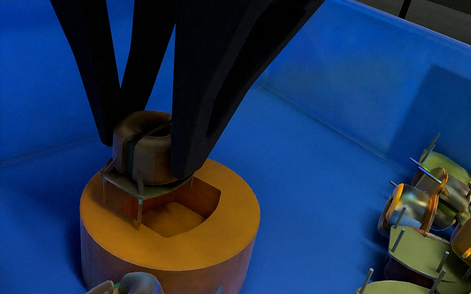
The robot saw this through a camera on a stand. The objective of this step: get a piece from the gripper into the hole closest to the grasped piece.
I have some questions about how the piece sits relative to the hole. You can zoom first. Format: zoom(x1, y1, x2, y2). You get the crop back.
zoom(0, 4, 290, 294)
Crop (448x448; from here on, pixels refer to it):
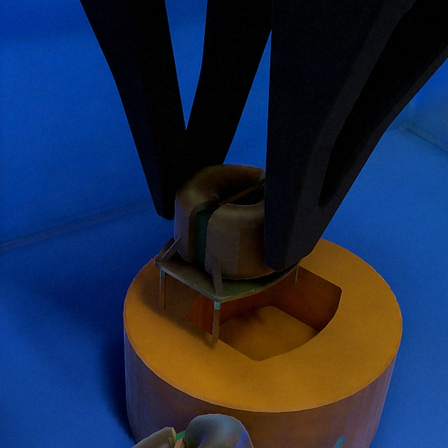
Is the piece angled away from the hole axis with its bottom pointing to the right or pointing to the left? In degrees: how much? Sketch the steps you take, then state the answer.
Bottom at (230, 295)
20 mm back along its center line: (237, 225)
If it were straight, that would be at (236, 225)
The difference has a component of 0.9 px to the right
At about 4.62 px/mm, that's 0.9 / 4.62 = 0.2 mm
Its top leans asin(0.2 / 20) = 1° that way, so its bottom points to the left
Answer: Left, 1°
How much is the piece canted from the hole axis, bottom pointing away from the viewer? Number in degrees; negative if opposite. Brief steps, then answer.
Bottom at (230, 295)
20 mm back along its center line: (237, 225)
If it were straight, that would be at (236, 225)
The difference has a component of 0.8 px away from the viewer
At about 2.56 px/mm, that's 0.8 / 2.56 = 0.3 mm
Its top leans asin(0.3 / 20) = 1° that way, so its bottom points toward the viewer
Answer: -1
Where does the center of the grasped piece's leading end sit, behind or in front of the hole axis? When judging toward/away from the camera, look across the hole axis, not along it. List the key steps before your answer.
Bottom at (230, 295), hole at (268, 302)
Gap along the axis ≈ 2.0 mm
Pushed straight in, it lands at (230, 302)
Its miss has a component of 2.3 px toward the viewer
Scale that way ≈ 2.74 px/mm
Offset = 2.3 / 2.74 = 0.8 mm
Answer: In front
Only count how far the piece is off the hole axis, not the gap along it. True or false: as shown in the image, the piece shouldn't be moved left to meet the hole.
True
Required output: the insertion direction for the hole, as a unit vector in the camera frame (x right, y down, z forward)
[-0.16, 0.83, 0.54]
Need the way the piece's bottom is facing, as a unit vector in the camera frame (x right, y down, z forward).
[-0.17, 0.84, 0.52]
